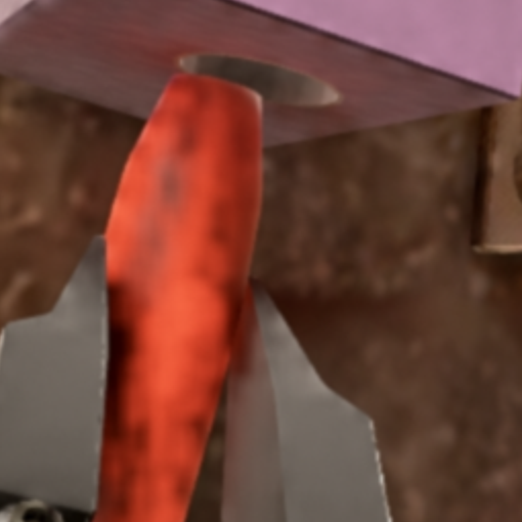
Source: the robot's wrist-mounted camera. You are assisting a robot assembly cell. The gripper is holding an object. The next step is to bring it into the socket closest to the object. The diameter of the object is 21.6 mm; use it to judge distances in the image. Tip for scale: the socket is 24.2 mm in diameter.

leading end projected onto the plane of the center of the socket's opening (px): (220, 70)
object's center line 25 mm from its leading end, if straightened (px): (177, 253)
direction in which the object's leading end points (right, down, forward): [0.24, -0.92, 0.30]
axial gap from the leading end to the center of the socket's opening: 2.8 mm
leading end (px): (216, 88)
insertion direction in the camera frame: [0.24, -0.93, 0.30]
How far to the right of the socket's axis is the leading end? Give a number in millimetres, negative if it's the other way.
-5.8
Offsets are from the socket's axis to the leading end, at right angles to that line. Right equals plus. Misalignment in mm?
-5.8 mm
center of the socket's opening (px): (257, 80)
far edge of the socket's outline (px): (252, 97)
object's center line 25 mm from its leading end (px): (177, 252)
